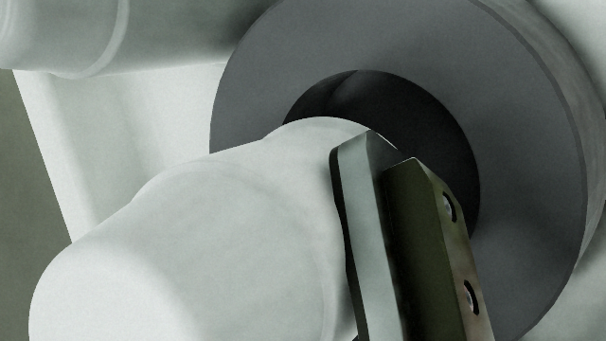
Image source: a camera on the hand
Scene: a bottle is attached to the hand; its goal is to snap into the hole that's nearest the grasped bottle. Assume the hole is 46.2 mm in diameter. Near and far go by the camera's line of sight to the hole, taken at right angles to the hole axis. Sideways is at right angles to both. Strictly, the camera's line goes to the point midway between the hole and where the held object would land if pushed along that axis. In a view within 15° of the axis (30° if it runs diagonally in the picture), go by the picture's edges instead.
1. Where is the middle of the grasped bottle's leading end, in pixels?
(328, 221)

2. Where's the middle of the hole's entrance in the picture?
(368, 183)

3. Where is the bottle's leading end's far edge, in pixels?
(252, 266)

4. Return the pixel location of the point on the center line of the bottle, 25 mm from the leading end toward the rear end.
(274, 254)

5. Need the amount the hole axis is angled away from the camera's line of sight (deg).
31

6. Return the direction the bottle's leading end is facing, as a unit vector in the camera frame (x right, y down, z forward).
[0.41, -0.16, 0.90]

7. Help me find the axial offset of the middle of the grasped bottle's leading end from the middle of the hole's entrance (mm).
5

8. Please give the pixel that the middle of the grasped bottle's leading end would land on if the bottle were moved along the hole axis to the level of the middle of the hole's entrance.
(339, 213)

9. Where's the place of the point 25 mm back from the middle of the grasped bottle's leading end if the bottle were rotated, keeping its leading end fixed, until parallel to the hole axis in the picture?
(259, 264)

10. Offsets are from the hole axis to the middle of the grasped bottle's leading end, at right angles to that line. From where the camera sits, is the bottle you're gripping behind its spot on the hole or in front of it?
Behind

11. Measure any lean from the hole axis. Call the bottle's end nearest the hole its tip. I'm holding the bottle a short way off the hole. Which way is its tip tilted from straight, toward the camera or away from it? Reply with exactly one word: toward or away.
away

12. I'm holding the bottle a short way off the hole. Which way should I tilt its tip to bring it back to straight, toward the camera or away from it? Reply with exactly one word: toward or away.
toward

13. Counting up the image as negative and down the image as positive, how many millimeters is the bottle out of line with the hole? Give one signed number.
+2 mm
